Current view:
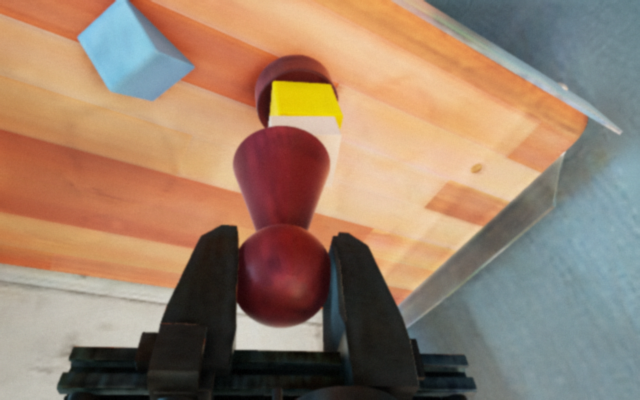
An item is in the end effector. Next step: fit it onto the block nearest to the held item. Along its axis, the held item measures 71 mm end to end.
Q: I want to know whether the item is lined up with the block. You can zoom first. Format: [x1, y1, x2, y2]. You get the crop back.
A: [110, 80, 420, 390]
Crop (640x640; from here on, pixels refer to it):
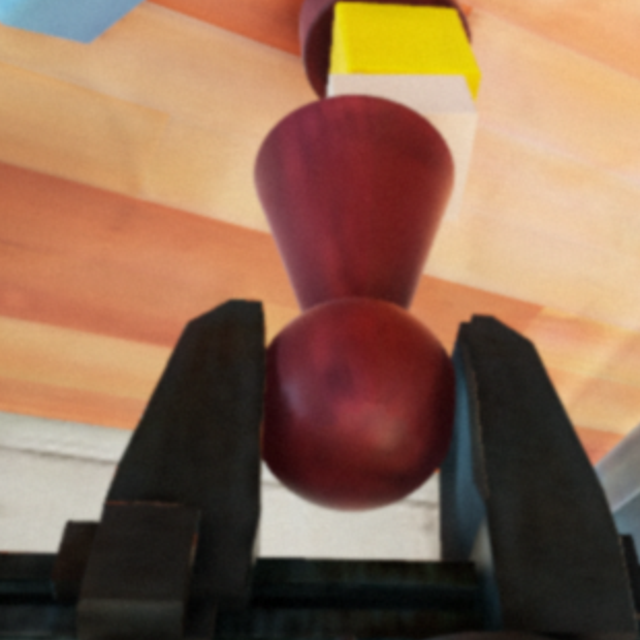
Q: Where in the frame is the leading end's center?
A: (355, 175)
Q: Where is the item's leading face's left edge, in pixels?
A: (257, 189)
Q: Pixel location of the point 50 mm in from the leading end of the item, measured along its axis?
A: (357, 376)
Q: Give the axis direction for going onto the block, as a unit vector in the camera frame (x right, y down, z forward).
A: [-0.17, -0.69, 0.70]
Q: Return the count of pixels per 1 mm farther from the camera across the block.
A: 3.8
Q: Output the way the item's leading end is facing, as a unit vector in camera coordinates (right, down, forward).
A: [-0.07, -0.69, 0.72]
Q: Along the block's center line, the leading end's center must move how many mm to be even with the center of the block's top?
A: 2.4 mm
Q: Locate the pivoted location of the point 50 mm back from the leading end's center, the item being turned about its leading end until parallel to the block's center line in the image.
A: (389, 376)
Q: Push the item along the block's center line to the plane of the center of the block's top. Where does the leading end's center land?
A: (354, 168)
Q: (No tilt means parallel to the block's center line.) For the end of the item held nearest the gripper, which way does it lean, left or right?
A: left
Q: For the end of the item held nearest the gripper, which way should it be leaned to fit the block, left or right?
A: right
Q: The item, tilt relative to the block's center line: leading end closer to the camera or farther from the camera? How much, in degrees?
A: Farther, 1°
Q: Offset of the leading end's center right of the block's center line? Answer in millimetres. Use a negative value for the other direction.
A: -9.2
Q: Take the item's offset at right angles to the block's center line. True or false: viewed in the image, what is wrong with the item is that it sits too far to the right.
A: False
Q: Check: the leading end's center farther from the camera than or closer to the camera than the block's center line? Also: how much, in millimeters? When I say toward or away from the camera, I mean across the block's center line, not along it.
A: Closer, 3.2 mm
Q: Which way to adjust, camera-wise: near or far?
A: Far.
